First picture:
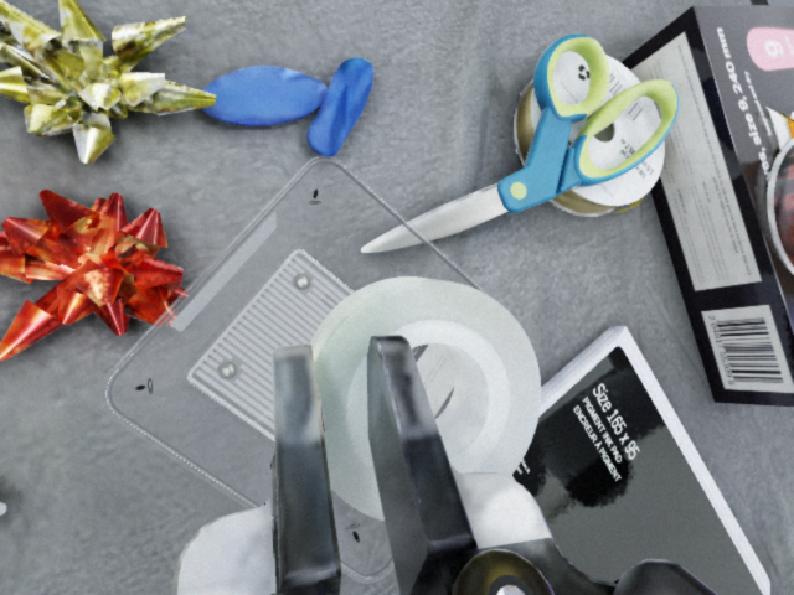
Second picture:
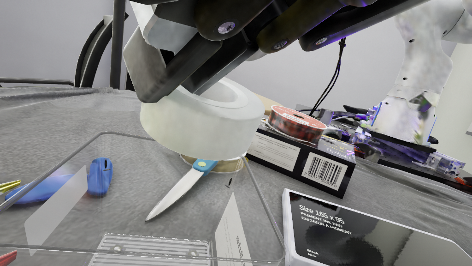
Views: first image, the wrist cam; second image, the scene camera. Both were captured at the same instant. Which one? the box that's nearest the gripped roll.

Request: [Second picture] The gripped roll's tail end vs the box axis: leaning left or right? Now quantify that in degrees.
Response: right, 3.5°
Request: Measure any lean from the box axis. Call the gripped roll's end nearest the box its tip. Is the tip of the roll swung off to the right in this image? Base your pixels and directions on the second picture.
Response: No.
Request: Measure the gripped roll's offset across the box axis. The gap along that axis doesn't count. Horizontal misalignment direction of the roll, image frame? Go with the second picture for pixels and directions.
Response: right
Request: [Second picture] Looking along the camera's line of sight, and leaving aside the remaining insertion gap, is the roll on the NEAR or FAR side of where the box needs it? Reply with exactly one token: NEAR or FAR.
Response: FAR
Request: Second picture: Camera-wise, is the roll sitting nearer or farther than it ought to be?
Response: farther
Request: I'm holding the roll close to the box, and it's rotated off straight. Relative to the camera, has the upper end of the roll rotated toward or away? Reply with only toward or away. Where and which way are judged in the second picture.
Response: toward
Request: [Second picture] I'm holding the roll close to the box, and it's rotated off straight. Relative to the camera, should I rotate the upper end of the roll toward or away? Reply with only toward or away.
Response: away
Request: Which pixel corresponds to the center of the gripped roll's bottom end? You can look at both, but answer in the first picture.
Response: (406, 380)
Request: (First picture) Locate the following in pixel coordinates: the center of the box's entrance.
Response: (350, 360)
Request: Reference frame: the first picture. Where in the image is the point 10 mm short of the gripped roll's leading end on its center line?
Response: (418, 392)
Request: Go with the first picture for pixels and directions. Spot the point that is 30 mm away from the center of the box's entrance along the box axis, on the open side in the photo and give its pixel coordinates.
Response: (379, 360)
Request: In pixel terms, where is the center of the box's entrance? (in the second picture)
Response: (169, 176)
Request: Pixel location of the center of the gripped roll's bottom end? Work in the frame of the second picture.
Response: (198, 125)
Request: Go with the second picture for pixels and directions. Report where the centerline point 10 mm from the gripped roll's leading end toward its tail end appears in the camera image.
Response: (204, 107)
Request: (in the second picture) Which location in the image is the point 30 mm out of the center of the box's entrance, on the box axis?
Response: (179, 119)
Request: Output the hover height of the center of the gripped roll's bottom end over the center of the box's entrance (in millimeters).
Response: 29 mm
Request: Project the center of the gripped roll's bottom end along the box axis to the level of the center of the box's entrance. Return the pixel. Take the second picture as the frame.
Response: (187, 178)
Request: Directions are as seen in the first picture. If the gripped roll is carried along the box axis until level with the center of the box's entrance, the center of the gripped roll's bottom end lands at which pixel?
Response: (373, 376)
